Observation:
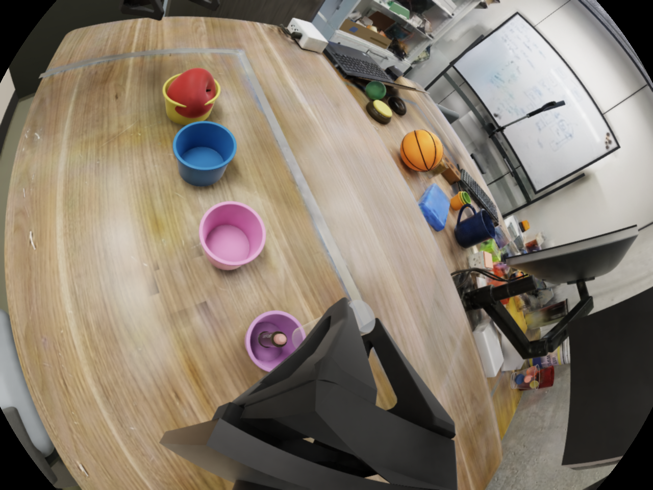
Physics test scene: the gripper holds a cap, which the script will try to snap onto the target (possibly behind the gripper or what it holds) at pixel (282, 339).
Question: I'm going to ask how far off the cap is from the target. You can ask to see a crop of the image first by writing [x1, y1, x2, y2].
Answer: [240, 280, 340, 380]
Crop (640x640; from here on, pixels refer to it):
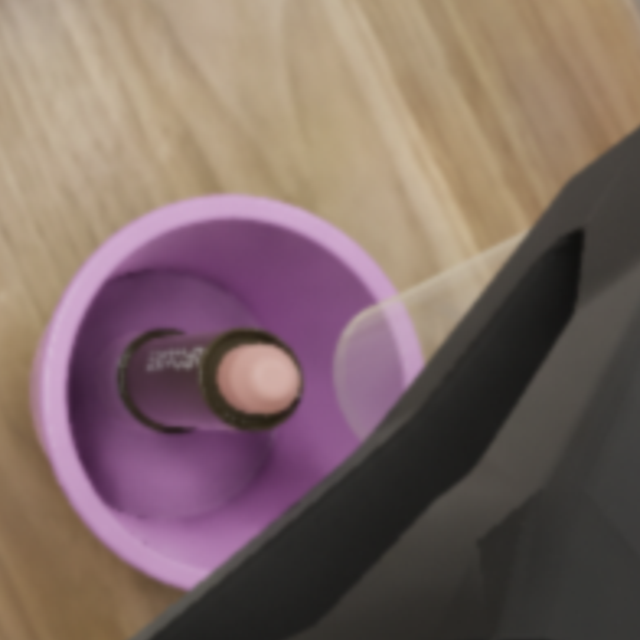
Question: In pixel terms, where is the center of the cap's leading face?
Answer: (415, 386)
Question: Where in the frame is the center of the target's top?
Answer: (274, 378)
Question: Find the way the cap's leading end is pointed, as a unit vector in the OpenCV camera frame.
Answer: [-0.57, 0.48, 0.66]
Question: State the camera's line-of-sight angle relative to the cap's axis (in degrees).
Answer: 33.1
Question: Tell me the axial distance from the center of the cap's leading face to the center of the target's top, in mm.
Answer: 53.5
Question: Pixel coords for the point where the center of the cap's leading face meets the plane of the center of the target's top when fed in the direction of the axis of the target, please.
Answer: (254, 388)
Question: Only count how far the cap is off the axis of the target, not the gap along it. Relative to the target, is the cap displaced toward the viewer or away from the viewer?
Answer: Toward the viewer
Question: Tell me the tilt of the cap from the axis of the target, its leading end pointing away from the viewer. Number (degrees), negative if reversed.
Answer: -7.1
